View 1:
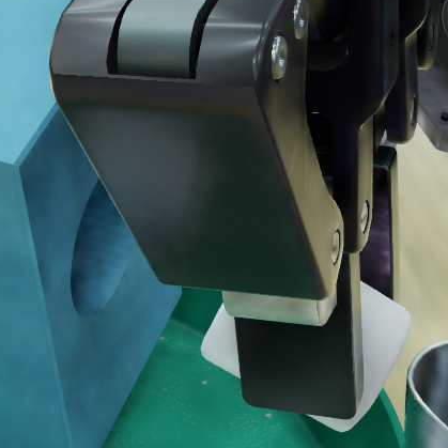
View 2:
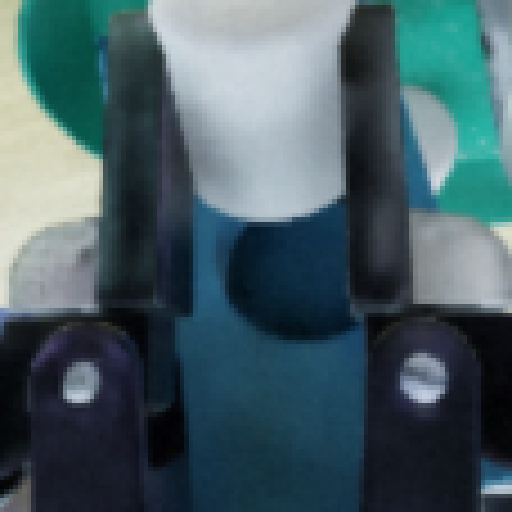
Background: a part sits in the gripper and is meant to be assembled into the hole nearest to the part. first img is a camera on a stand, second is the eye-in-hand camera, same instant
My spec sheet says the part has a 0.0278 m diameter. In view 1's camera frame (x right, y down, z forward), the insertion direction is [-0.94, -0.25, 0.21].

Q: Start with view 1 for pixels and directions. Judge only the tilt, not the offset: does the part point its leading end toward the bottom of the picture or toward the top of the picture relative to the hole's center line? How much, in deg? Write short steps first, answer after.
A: Leading end at (232, 289)
30 mm back along its center line: (368, 368)
If it were straight, that would be at (384, 331)
The difference has a component of 40.8 px toward the bottom of the picture
At about 5.32 px/mm, that's 40.8 / 5.32 = 7.7 mm
Its rear end leans asin(7.7 / 30) = 15° that way, so its leading end points toward the top of the picture
So: 15° up
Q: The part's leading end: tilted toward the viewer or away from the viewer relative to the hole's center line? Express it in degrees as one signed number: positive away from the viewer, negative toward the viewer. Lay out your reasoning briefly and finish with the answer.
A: If it were straight, the part would be seen about 76° from end-on
It's seen about 92° from end-on
Its rear end leans 92 - 76 = 16° away from the viewer, so its leading end points toward the viewer
So: -16
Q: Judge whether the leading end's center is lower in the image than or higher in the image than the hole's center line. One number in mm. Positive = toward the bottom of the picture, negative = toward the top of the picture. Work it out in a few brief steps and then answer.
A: Leading end at (232, 289), hole at (107, 237)
Gap along the axis ≈ 24.2 mm
Pushed straight in, it lands at (115, 257)
Its miss has a component of 17.5 px toward the bottom of the picture
Scale that way ≈ 5.25 px/mm
Offset = 17.5 / 5.25 = 3.3 mm
So: 3.3
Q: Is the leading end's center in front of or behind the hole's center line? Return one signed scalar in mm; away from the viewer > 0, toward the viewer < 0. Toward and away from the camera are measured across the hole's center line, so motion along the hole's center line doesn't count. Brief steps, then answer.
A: View 1: leading end at (232, 289), hole at (107, 237)
View 2: leading end at (275, 155), hole at (304, 247)
Let g be the gap along the axis, d the offset away from view 1's camera, and s the offset downward in view 1
s ≈ 3.3 mm
In view 1 it looks 25.3 mm out along the axis: 0.94 g + 0.34 d = 25.3
In view 2 it looks -3.2 mm across the axis (right is positive): -0.73 d + 0.68 s = -3.2
Solving: g = 24.2 mm, d = 7.5 mm
So: 7.5
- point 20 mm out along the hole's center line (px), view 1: (206, 264)
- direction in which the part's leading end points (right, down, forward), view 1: [-0.86, -0.50, -0.06]
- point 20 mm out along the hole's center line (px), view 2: (301, 210)
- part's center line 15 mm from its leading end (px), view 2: (264, 81)
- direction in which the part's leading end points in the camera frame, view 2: [0.10, 0.76, 0.64]
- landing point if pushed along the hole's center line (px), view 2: (282, 206)
